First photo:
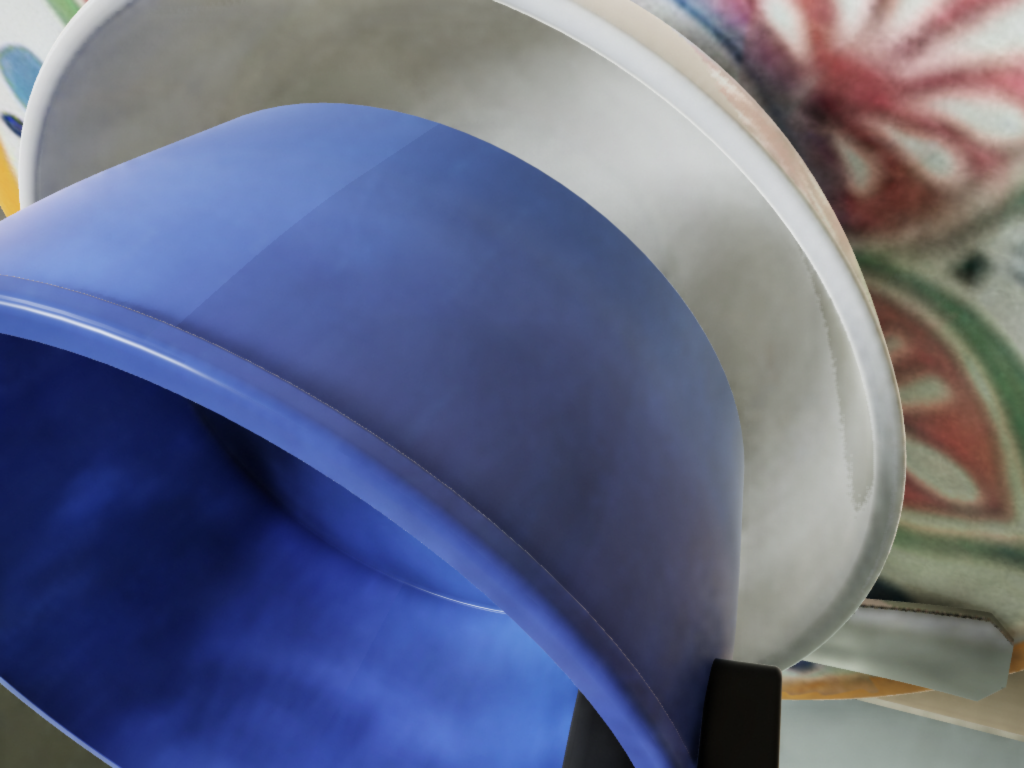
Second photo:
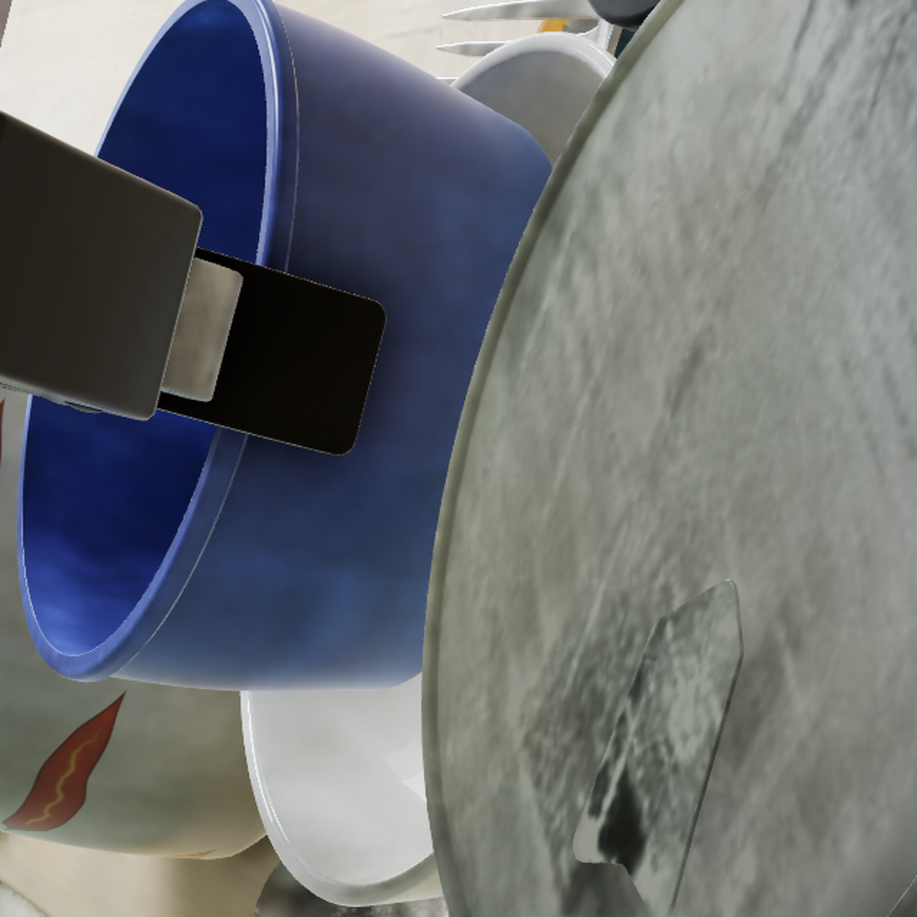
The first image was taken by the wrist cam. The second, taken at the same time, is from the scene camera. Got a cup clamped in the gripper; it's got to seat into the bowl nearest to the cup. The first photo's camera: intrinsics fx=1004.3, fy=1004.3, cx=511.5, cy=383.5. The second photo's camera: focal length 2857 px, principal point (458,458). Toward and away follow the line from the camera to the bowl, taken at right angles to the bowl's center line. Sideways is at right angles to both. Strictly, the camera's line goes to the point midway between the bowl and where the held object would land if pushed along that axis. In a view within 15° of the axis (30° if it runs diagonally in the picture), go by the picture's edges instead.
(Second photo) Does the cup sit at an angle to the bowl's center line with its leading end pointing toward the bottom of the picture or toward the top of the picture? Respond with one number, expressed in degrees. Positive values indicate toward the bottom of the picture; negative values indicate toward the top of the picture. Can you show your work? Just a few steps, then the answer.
Leading end at (431,403)
10 mm back along its center line: (374,389)
If it were straight, that would be at (374,388)
The difference has a component of 1.1 px toward the bottom of the picture
At about 6.33 px/mm, that's 1.1 / 6.33 = 0.2 mm
Its back end leans asin(0.2 / 10) = 1° that way, so its leading end points toward the top of the picture
Answer: -1

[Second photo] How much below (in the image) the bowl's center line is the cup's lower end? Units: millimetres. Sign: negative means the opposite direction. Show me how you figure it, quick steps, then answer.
Leading end at (431,403), bowl at (430,459)
Gap along the axis ≈ 4.9 mm
Pushed straight in, it lands at (458,411)
Its miss has a component of 54.0 px toward the top of the picture
Scale that way ≈ 6.22 px/mm
Offset = 54.0 / 6.22 = 8.7 mm
Answer: -8.7

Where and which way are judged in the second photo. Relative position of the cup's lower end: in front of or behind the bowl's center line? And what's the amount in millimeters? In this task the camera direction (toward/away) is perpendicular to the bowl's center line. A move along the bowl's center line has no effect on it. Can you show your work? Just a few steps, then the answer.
The second photo: leading end at (431,403), bowl at (430,459)
The first photo: leading end at (424,399), bowl at (414,414)
Let g be the gap along the axis, d the offset away from the second photo's camera, and s the offset downward in the second photo
s ≈ -8.7 mm
In the second photo it looks 2.2 mm out along the axis: 0.92 g + 0.39 d = 2.2
In the first photo it looks 0.0 mm across the axis (right is positive): -0.84 d + 0.55 s = 0.0
Solving: g = 4.8 mm, d = -5.7 mm
Answer: In front, 5.7 mm
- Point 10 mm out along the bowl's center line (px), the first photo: (384,458)
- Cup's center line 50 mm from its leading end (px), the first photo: (226,692)
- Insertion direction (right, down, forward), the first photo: [0.39, -0.63, 0.68]
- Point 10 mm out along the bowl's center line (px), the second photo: (375,445)
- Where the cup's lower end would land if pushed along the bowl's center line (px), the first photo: (439,378)

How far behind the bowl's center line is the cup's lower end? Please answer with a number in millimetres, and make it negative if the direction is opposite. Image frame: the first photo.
-10.4
